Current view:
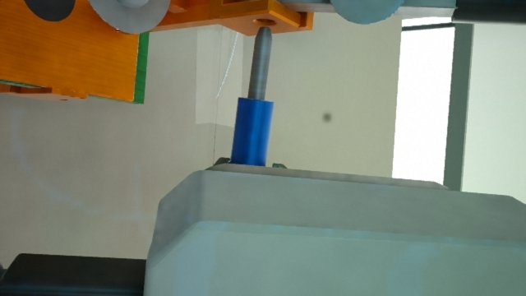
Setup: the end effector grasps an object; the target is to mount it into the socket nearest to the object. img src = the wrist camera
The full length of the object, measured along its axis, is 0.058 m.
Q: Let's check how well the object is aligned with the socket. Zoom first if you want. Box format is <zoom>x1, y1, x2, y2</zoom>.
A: <zoom>210, 10, 330, 130</zoom>
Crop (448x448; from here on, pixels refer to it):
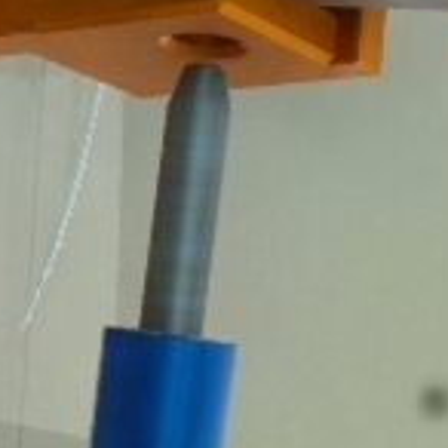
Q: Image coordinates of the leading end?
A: (205, 65)
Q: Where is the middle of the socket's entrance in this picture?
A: (204, 44)
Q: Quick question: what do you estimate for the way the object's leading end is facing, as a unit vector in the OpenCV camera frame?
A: [0.13, -0.98, -0.12]
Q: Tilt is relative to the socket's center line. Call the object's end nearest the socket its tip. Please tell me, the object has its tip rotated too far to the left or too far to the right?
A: Too far to the right.
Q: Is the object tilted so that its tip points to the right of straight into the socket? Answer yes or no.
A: yes
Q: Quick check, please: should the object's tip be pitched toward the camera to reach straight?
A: No
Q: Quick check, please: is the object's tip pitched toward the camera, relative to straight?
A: Yes
